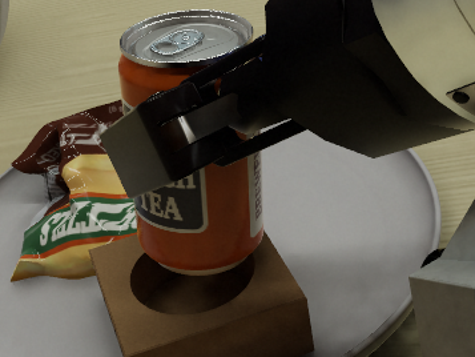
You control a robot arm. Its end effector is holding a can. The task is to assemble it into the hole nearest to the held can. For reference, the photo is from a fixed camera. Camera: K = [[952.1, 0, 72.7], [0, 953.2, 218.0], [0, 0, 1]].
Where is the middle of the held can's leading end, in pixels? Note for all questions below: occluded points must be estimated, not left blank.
[201, 246]

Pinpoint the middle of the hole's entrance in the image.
[191, 270]

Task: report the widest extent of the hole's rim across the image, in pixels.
127 px

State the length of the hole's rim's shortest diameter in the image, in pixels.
81 px

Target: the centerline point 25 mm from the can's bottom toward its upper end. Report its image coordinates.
[198, 201]

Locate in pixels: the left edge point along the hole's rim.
[130, 284]

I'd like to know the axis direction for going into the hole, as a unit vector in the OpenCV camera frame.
[0.25, 0.78, 0.57]

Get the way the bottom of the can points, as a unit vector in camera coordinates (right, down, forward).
[0.13, 0.83, 0.54]

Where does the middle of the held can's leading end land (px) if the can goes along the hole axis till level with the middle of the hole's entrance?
[203, 256]

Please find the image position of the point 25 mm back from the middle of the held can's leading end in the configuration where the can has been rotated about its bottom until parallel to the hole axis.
[191, 204]

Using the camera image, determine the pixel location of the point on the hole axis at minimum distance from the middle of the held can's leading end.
[189, 260]

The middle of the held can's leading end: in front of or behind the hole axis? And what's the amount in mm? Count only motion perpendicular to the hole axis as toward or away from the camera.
Behind, 8.1 mm

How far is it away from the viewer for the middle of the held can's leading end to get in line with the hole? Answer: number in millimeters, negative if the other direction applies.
-8.1

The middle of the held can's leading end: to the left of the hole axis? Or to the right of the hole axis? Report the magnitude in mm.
Right, 7.0 mm

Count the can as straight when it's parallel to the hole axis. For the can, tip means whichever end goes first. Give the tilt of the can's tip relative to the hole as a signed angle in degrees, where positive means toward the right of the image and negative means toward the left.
-7°

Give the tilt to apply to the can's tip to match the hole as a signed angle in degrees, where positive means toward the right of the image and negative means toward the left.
+7°
